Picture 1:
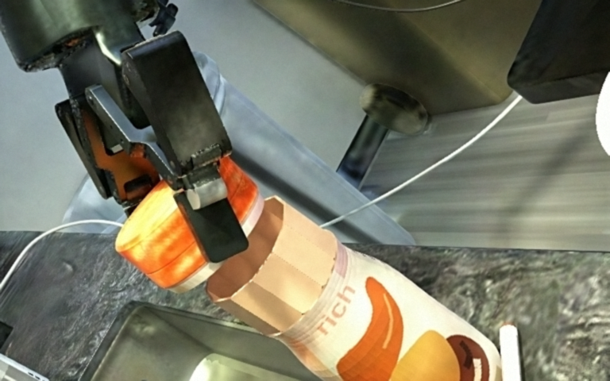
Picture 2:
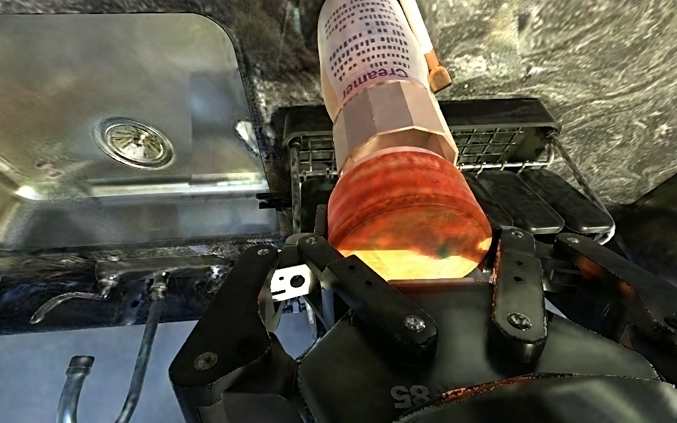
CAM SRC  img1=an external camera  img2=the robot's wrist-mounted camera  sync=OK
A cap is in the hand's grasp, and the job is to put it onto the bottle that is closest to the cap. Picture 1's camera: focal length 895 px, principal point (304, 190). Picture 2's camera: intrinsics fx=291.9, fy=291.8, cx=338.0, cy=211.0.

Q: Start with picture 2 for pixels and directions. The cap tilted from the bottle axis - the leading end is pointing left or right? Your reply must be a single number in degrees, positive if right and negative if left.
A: 0
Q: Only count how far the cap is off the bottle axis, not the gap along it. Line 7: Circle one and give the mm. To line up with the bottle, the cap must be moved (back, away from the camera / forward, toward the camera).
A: Forward, toward the camera, 4.2 mm
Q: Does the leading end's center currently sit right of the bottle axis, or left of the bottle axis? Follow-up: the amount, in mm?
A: 4.8 mm left
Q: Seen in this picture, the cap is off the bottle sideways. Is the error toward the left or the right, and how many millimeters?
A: Toward the left, 4.8 mm
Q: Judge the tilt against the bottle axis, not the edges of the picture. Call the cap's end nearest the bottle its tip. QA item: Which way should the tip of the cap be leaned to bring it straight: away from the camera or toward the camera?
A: The tip should be leaned 11° toward the camera.
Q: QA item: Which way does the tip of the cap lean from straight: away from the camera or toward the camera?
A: The tip leans 11° away from the camera.
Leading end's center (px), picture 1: (218, 243)
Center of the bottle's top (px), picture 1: (244, 247)
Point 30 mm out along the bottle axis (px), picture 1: (199, 217)
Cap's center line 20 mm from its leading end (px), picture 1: (190, 218)
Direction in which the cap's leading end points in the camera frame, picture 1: [0.68, 0.67, 0.29]
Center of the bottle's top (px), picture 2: (396, 173)
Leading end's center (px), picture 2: (393, 198)
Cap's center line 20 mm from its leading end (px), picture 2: (400, 227)
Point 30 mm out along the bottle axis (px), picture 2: (408, 220)
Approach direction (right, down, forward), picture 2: [-0.08, -0.83, 0.55]
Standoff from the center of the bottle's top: 12.9 mm
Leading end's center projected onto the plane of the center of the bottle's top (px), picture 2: (389, 180)
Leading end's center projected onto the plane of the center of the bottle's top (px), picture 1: (237, 256)
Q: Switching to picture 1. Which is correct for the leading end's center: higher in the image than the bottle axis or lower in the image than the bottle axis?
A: Lower
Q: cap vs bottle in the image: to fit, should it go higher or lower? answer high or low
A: high
